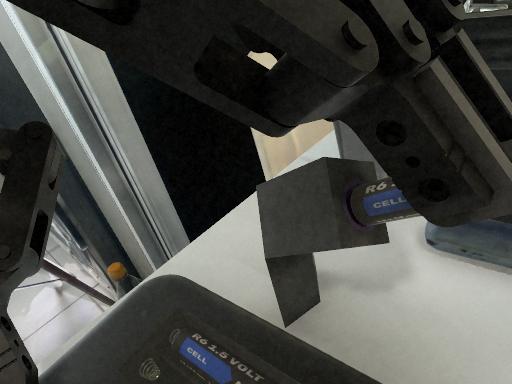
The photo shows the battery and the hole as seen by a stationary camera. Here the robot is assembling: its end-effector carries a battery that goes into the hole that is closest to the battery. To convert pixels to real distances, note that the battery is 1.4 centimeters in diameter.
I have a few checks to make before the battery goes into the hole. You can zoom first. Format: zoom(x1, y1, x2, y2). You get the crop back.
zoom(330, 160, 430, 260)
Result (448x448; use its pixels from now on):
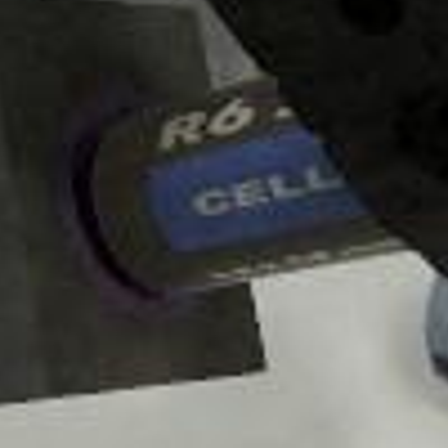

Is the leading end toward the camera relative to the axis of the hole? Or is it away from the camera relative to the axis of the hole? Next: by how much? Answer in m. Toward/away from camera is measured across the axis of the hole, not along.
0.000 m

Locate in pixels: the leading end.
[149, 205]

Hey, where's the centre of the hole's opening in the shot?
[139, 201]

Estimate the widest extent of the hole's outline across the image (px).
196

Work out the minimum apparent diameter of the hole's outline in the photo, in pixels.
122

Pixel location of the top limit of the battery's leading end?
[124, 117]

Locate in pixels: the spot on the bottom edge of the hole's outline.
[166, 296]

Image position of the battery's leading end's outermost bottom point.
[174, 294]

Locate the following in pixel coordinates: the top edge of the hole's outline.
[113, 107]

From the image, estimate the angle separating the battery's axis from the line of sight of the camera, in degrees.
53.6

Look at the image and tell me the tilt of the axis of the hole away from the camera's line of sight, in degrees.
52.9

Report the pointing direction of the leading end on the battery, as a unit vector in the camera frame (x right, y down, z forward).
[-0.56, 0.23, 0.79]

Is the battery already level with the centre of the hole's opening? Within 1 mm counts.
yes

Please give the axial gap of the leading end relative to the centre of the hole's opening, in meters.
0.000

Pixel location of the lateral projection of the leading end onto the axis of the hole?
[144, 200]

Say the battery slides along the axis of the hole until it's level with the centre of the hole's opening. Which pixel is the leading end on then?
[144, 206]
